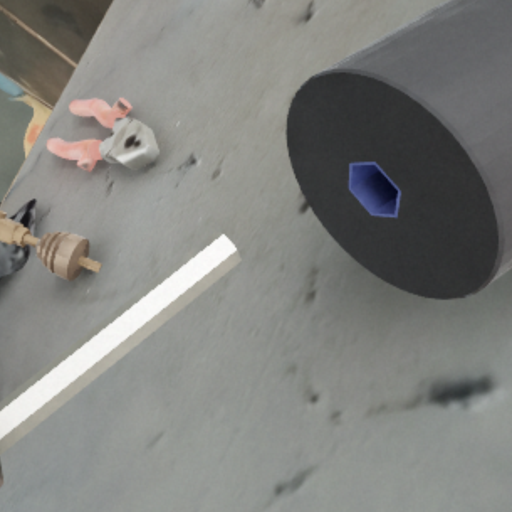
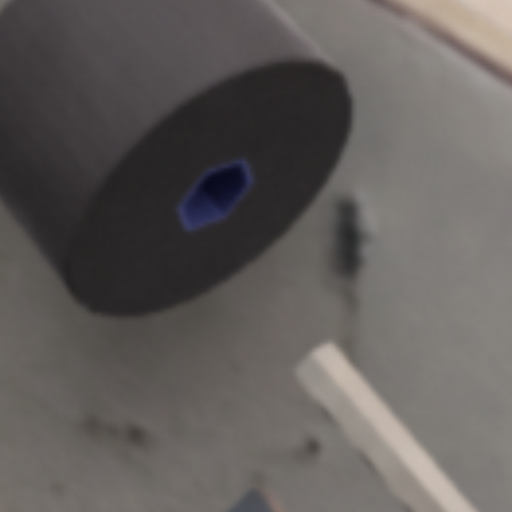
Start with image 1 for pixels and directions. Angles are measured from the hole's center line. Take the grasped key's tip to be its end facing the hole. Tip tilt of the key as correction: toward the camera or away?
As correction, the tip should be tilted 6° away from the camera.
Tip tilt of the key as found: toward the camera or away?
As found, the tip is tilted 6° toward the camera.
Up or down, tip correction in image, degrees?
Down 7°
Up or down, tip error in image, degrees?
Up 7°
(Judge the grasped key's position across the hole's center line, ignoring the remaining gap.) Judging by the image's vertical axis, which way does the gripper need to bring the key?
Down
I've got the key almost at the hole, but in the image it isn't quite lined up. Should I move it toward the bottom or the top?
bottom
